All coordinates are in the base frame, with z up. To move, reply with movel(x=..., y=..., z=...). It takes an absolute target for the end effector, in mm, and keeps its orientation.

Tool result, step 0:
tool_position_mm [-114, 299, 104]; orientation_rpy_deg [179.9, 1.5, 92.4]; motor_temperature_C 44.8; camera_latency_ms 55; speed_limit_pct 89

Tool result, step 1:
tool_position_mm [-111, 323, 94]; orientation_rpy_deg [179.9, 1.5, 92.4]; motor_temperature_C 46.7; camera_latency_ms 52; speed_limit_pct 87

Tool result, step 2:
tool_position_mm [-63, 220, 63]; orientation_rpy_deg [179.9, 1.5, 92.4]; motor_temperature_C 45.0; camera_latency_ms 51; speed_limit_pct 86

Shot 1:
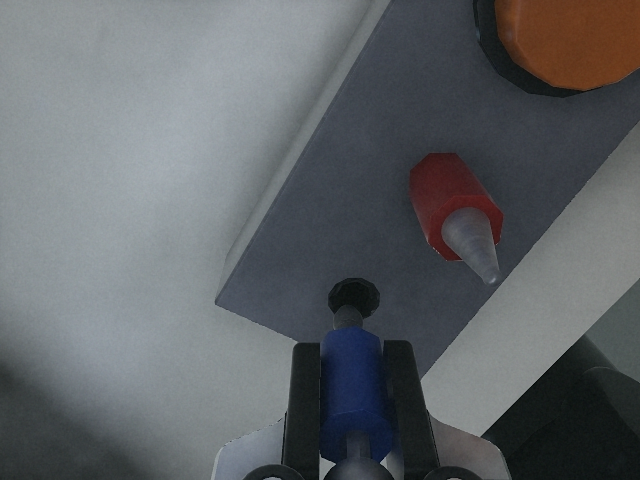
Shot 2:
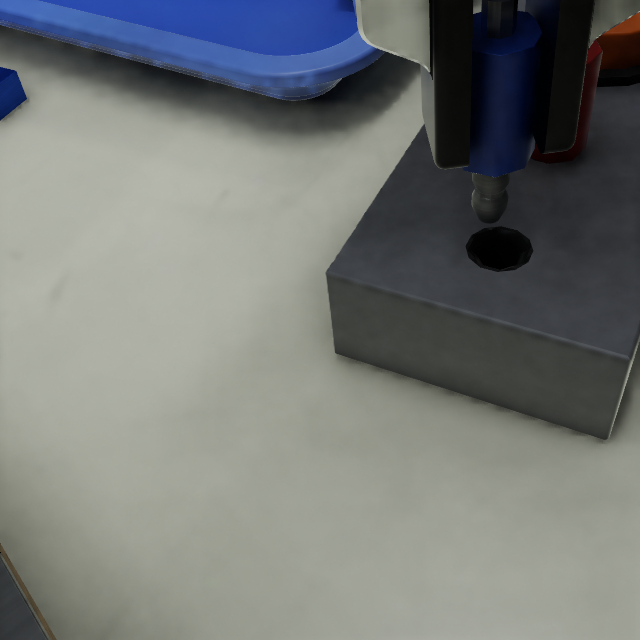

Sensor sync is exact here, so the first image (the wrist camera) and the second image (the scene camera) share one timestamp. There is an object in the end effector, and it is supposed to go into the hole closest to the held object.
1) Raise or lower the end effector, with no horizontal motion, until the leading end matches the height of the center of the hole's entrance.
movel(x=-63, y=220, z=55)
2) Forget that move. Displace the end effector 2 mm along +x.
movel(x=-61, y=220, z=63)
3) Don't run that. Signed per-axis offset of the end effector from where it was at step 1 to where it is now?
[48, -103, -31]
